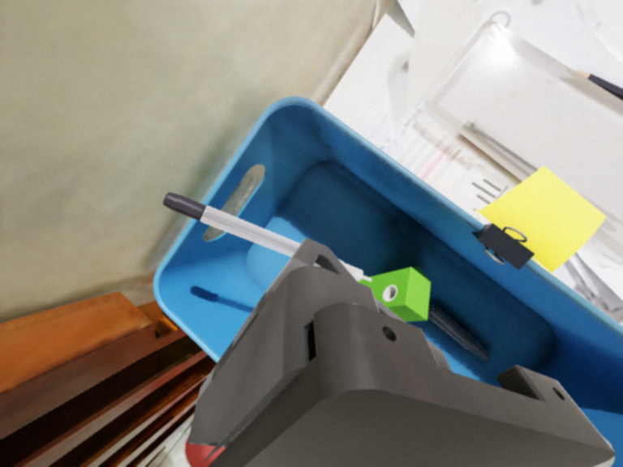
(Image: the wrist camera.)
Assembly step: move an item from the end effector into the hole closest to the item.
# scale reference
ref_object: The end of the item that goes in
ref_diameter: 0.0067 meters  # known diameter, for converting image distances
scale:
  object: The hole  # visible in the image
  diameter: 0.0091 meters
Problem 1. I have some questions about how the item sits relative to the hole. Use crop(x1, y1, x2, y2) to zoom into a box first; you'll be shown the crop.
crop(320, 230, 420, 330)
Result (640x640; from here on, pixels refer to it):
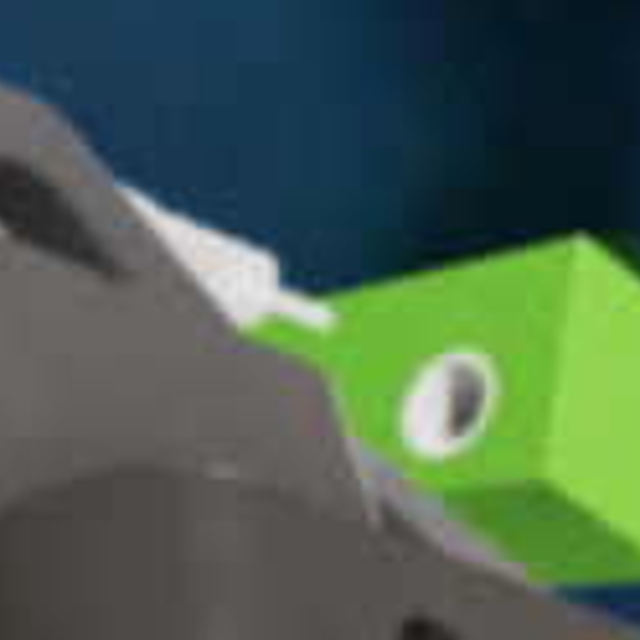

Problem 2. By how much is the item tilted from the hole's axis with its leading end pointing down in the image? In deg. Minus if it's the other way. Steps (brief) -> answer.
Leading end at x=330, y=321
10 mm back along its center line: x=244, y=286
If it were straight, that would be at x=254, y=266
The difference has a component of 22.0 px down in the image
At about 11.19 px/mm, that's 22.0 / 11.19 = 2.0 mm
Its tail end leans asin(2.0 / 10) = 12° that way, so its leading end points up in the image
=> -12

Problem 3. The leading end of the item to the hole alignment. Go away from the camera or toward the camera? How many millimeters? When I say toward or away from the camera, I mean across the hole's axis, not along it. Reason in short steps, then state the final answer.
Leading end at x=330, y=321, hole at x=447, y=403
Gap along the axis ≈ 18.2 mm
Pushed straight in, it lands at x=461, y=414
Its miss has a component of 17.8 px toward the camera
Scale that way ≈ 7.23 px/mm
Offset = 17.8 / 7.23 = 2.5 mm
=> Away, 2.5 mm

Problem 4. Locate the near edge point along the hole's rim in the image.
x=474, y=423

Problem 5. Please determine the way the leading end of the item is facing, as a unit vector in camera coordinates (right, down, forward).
[0.86, 0.37, 0.35]
